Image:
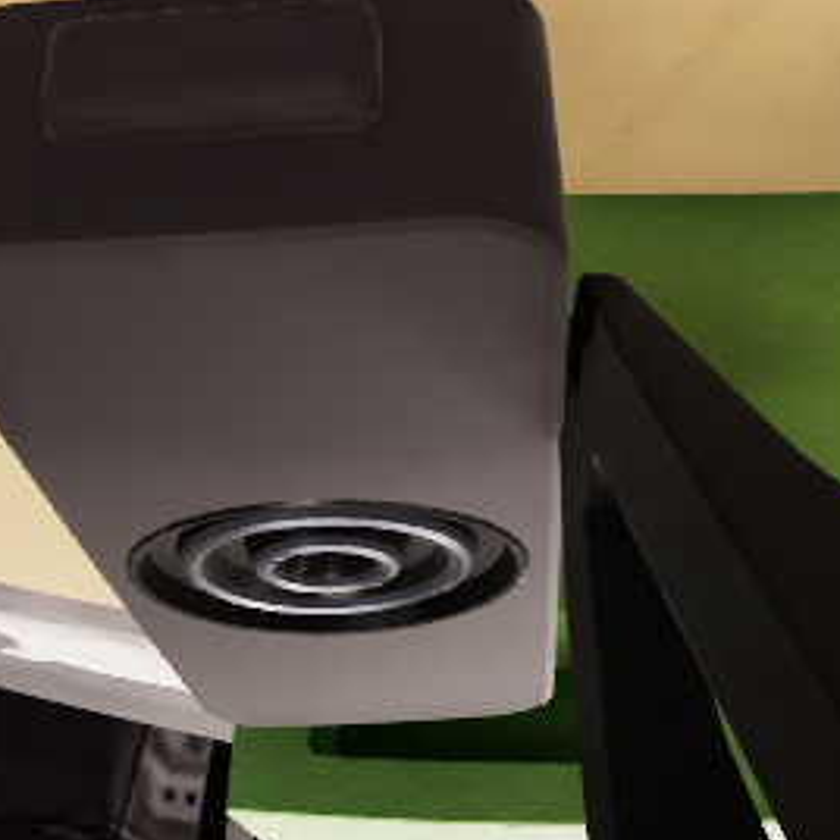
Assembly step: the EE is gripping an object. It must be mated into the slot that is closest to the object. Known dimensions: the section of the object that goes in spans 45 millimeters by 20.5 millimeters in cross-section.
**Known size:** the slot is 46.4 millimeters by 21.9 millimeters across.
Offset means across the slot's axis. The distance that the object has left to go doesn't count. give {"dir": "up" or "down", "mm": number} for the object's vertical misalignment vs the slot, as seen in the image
{"dir": "up", "mm": 3.9}
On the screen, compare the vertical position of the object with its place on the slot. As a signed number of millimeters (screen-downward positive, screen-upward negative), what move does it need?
+3.9 mm
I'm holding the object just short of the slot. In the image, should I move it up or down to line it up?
down
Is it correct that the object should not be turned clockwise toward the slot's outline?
No
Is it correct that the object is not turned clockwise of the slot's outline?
Yes
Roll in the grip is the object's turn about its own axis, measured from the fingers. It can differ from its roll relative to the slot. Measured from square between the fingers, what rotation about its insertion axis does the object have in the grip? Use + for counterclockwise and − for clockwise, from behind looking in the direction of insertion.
3°
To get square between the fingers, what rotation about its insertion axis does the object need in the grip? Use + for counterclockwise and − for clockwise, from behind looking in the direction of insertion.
-3°
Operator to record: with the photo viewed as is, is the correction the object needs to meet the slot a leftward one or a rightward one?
Rightward
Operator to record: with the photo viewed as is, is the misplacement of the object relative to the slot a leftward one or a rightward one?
Leftward
